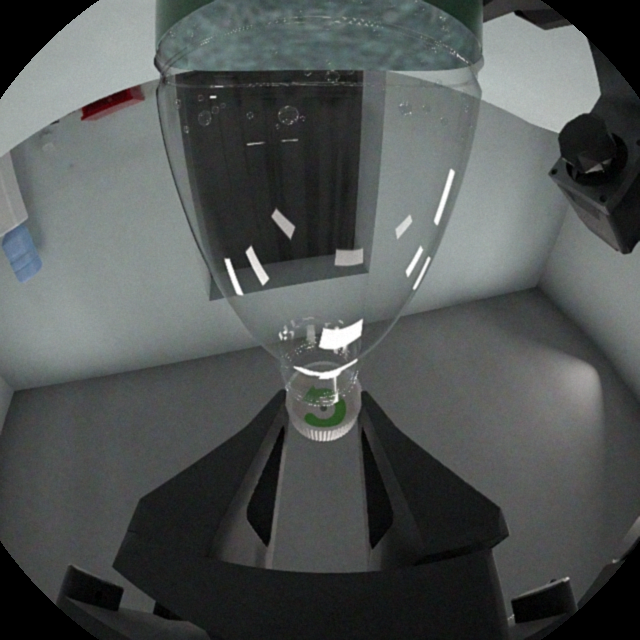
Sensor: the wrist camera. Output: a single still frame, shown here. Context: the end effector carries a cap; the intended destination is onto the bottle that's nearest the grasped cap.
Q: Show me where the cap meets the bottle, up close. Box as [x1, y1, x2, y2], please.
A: [220, 310, 390, 480]
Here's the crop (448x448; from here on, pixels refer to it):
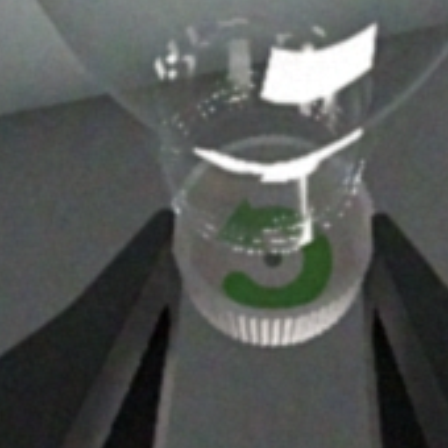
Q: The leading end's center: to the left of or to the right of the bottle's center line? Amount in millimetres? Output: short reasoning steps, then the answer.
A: Leading end at [272, 222], bottle at [260, 175]
Gap along the axis ≈ 4.7 mm
Pushed straight on, it lands at [273, 205]
Its miss has a component of 12.9 px to the right
Scale that way ≈ 6.75 px/mm
Offset = 12.9 / 6.75 = 1.9 mm
Answer: 1.9 mm right
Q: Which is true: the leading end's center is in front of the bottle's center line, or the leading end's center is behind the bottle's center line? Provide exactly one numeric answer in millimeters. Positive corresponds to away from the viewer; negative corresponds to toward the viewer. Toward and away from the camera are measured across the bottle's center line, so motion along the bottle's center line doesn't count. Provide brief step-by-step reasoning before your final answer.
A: Leading end at [272, 222], bottle at [260, 175]
Gap along the axis ≈ 4.7 mm
Pushed straight on, it lands at [273, 205]
Its miss has a component of 30.2 px toward the viewer
Scale that way ≈ 5.55 px/mm
Offset = 30.2 / 5.55 = 5.4 mm
Answer: -5.4
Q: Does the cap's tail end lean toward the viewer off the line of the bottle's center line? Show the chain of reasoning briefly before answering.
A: Leading end at [272, 222]
10 mm back along its center line: [272, 247]
If it were straight, that would be at [272, 253]
The difference has a component of 6.0 px away from the viewer
At about 5.28 px/mm, that's 6.0 / 5.28 = 1.1 mm
Its tail end leans asin(1.1 / 10) = 6° that way, so its leading end points toward the viewer
Answer: No
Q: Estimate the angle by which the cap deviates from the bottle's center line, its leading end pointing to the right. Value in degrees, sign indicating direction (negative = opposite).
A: -1
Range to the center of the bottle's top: 10.7 cm
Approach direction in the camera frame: [0.00, -0.73, -0.68]
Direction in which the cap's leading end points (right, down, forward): [-0.01, -0.65, -0.76]
